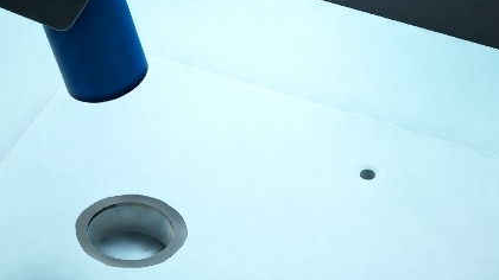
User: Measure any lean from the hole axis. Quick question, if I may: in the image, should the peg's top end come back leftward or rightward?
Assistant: It should come back 17° rightward.
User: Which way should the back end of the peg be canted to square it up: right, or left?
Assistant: It should be canted right.
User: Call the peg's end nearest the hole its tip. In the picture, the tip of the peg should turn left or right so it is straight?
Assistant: left
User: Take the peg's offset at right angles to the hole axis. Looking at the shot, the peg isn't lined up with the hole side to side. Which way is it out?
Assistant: Left
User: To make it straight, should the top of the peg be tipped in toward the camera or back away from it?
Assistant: It should be tipped 2 degrees in toward the camera.
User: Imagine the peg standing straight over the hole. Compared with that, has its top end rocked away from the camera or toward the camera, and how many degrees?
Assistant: Away from the camera, 2 degrees.
